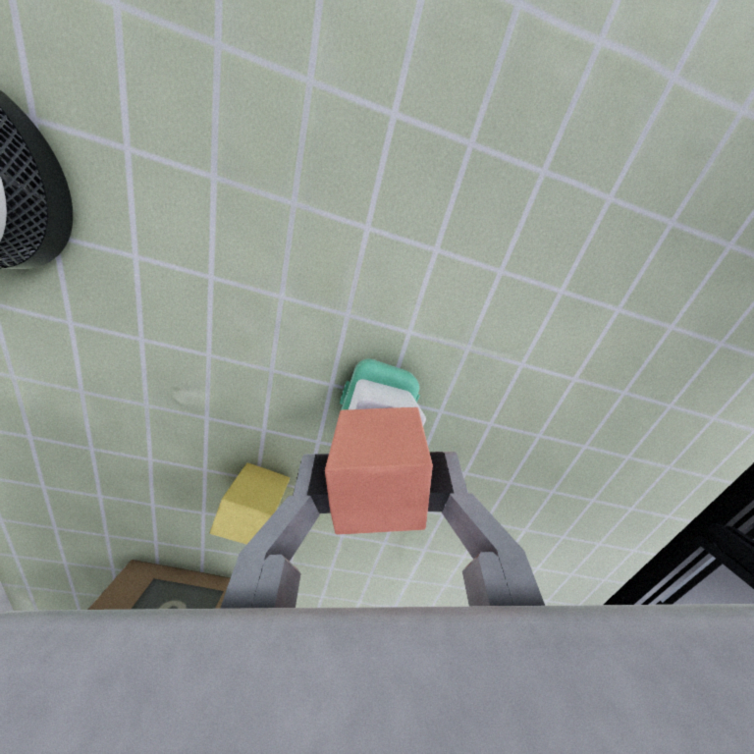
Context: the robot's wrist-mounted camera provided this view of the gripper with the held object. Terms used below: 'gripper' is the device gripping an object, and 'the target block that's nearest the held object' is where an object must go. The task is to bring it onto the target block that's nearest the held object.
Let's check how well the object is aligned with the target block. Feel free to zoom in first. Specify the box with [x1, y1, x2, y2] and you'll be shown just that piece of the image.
[290, 330, 490, 530]
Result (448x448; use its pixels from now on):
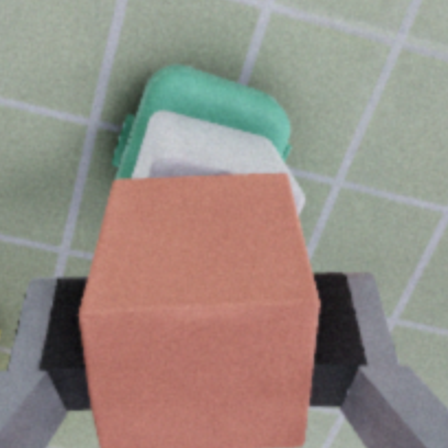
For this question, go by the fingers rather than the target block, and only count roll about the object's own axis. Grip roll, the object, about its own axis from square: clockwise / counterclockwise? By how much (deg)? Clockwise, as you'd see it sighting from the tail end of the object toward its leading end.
0 degrees
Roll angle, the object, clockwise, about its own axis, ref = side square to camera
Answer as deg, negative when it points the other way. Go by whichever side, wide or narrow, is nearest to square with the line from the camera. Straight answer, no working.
1
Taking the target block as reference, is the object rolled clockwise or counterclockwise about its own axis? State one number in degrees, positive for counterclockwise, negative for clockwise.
18
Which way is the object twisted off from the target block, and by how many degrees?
Counterclockwise, 18°
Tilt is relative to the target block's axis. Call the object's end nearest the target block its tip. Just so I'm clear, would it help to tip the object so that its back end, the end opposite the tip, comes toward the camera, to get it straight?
Yes
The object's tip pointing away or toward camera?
toward
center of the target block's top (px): [211, 237]
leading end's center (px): [202, 243]
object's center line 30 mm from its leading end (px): [206, 370]
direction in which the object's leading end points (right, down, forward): [-0.01, -0.46, 0.89]
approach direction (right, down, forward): [-0.02, -0.37, 0.93]
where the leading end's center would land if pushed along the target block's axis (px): [202, 237]
